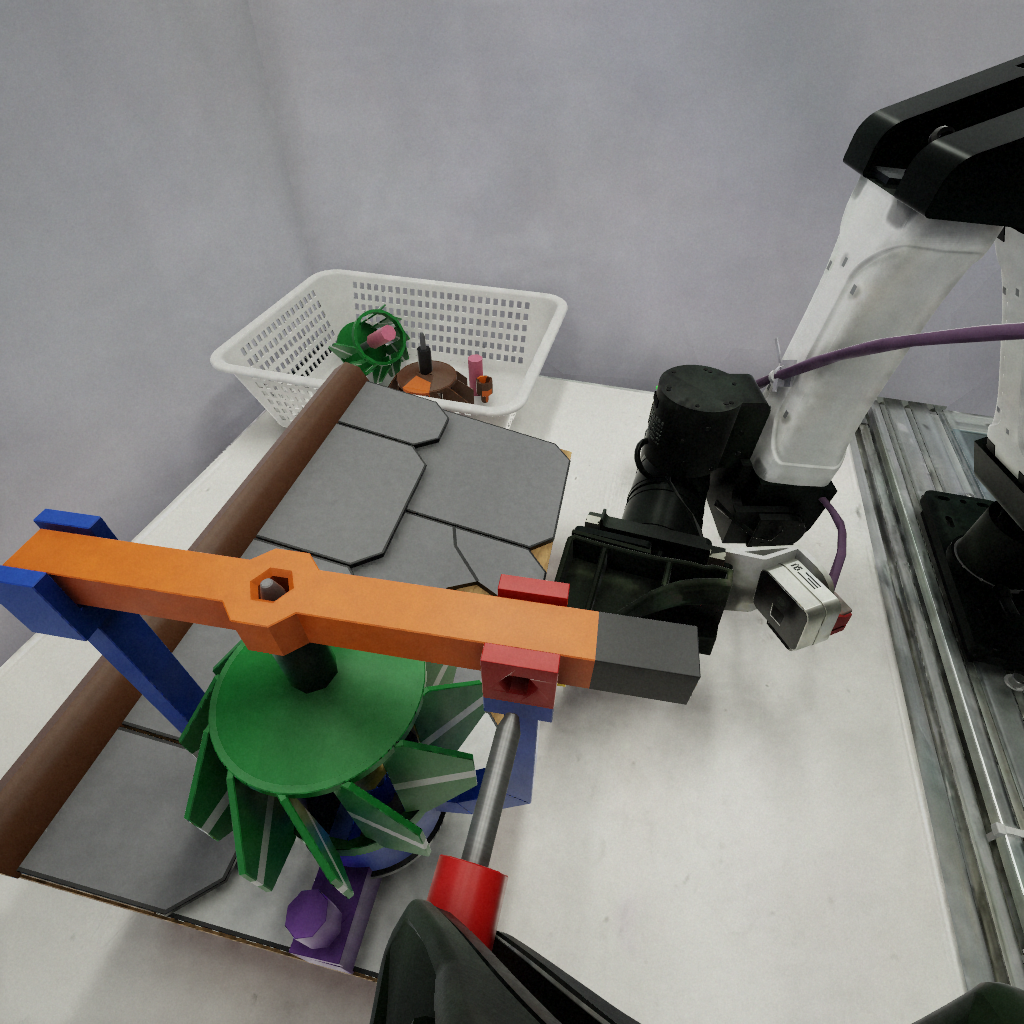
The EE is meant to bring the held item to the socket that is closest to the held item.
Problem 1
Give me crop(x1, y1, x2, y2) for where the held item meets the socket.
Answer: crop(400, 650, 640, 890)
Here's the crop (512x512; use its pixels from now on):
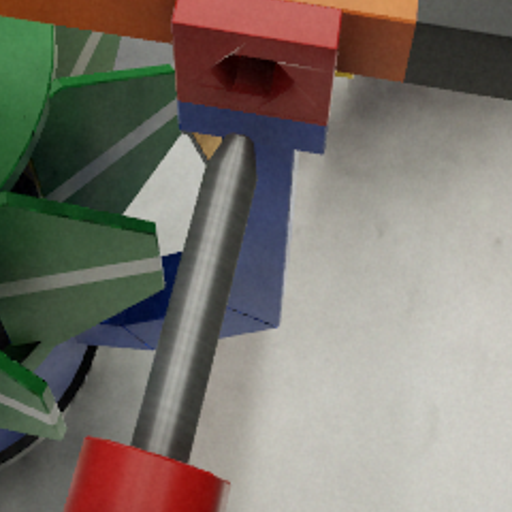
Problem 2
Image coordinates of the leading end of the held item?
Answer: [240, 137]
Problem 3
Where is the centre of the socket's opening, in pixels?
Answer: [251, 76]
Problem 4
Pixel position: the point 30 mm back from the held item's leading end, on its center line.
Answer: [164, 435]
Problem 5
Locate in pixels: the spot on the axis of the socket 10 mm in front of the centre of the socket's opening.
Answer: [235, 163]
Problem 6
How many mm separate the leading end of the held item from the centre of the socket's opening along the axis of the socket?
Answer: 3.7 mm
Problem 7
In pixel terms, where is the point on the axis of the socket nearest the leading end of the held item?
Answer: [246, 107]
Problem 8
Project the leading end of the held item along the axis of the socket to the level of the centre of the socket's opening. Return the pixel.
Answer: [246, 107]
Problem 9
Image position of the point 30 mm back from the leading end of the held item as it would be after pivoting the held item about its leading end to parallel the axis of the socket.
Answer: [185, 433]
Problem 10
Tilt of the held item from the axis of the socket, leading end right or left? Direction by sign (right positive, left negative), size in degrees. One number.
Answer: 4
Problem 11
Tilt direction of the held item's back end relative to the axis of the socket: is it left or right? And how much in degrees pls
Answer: Left, 4°
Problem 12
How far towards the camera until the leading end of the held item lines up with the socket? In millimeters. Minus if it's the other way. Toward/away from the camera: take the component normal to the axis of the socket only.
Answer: 7.8
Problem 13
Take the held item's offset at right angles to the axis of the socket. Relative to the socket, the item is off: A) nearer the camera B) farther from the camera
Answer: B
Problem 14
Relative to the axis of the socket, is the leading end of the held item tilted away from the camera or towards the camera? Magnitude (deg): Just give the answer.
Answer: Towards, 9°
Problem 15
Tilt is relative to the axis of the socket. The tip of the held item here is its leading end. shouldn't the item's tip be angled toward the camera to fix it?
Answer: no
